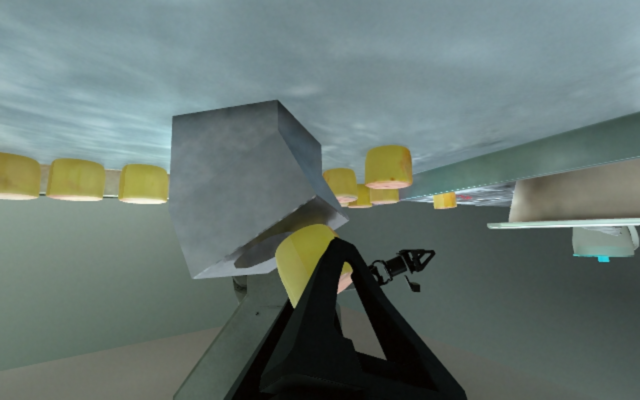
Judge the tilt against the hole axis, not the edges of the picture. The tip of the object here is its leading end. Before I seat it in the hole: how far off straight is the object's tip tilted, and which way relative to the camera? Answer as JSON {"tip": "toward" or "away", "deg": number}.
{"tip": "away", "deg": 8}
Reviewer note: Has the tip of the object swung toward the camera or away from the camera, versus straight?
The tip has swung 8° away from the camera.
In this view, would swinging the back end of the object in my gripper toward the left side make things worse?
Yes
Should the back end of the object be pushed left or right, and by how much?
Right, 2°
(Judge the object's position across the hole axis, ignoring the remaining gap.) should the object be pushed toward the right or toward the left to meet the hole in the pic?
toward the left
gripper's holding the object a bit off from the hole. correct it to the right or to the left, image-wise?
to the left
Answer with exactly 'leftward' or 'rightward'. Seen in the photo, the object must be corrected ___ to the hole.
leftward
